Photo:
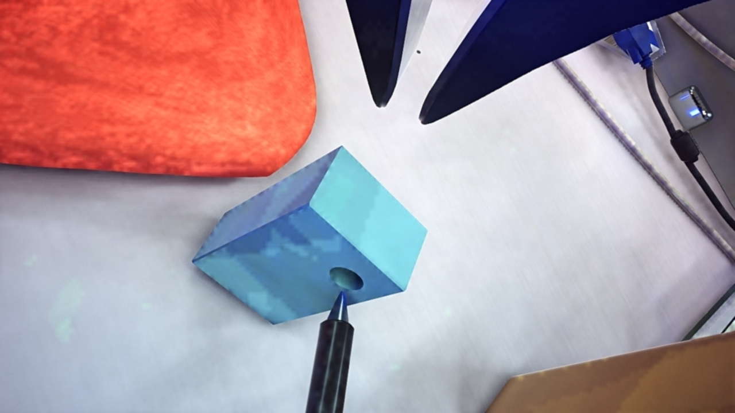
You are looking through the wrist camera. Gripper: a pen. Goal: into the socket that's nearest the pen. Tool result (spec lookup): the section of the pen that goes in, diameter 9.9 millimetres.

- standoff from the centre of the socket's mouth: 1.8 mm
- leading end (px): (342, 291)
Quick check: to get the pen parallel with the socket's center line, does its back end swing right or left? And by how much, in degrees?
left, 15°
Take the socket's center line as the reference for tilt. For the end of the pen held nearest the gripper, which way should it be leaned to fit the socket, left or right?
left
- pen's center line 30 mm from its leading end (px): (326, 396)
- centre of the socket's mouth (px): (346, 278)
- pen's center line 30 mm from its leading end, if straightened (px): (300, 384)
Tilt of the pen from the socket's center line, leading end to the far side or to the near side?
near side
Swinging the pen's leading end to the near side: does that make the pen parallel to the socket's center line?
no
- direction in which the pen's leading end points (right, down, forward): [0.12, -0.86, 0.49]
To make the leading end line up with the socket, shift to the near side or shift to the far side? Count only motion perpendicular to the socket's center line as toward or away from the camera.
near side
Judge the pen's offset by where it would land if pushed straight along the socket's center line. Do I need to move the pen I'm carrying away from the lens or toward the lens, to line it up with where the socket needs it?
I need to move it toward the lens.
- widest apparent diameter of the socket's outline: 37 px
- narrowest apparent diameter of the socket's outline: 19 px
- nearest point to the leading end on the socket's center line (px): (344, 283)
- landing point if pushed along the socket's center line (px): (344, 286)
